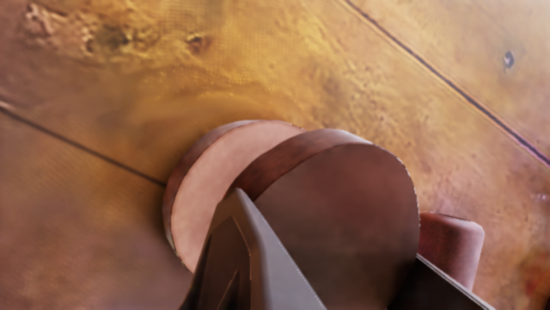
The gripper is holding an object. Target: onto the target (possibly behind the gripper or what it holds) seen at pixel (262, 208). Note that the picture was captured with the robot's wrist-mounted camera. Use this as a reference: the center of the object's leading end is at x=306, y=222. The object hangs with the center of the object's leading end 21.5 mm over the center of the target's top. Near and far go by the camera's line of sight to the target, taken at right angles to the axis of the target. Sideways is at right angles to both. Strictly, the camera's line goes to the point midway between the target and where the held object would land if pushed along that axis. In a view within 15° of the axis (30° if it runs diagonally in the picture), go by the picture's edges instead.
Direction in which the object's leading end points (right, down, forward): [-0.31, -0.30, 0.90]
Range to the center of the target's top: 16.2 cm
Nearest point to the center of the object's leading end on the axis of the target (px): x=288, y=220
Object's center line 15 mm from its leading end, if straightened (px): x=330, y=233
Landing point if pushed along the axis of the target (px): x=279, y=210
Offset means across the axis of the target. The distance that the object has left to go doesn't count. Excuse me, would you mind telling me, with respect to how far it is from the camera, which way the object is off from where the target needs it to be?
Too far from the camera
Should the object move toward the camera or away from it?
toward
